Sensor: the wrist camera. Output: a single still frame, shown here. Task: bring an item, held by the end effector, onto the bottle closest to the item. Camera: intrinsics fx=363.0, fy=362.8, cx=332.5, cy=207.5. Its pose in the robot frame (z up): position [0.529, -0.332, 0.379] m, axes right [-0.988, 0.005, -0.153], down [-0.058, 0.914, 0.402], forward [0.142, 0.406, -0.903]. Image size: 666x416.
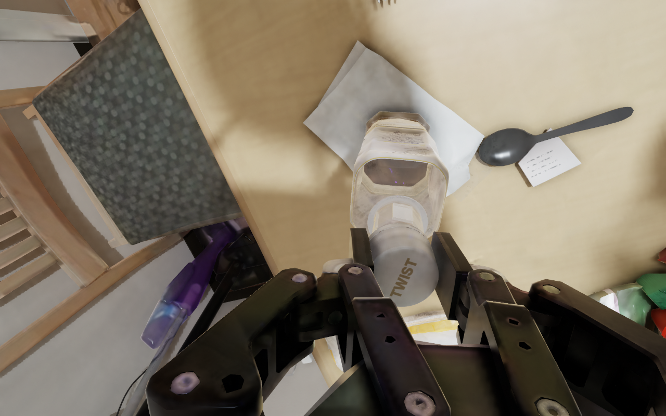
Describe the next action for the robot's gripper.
Tilt the item's back end 8° to the left and 2° further from the camera, pivoting on its leading end. Then push it straight on.
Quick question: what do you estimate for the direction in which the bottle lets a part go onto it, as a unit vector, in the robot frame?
[0.00, 0.00, -1.00]
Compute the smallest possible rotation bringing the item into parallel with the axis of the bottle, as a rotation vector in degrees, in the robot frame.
[-3, 7, 0]
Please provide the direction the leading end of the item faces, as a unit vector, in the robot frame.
[0.13, 0.05, -0.99]
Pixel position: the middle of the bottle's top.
[397, 241]
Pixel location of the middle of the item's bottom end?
[396, 254]
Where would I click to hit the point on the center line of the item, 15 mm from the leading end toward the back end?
[401, 270]
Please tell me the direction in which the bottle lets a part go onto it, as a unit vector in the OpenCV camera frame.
[0.15, -0.40, 0.90]
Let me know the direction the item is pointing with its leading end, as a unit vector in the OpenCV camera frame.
[0.02, -0.36, 0.93]
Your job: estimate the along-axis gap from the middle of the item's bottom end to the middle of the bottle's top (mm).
12.2 mm
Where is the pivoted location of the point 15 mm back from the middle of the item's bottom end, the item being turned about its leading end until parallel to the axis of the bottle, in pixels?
[396, 272]
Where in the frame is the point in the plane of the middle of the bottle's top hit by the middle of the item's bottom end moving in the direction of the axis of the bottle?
[396, 241]
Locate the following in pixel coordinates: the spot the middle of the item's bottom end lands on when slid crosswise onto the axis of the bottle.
[397, 253]
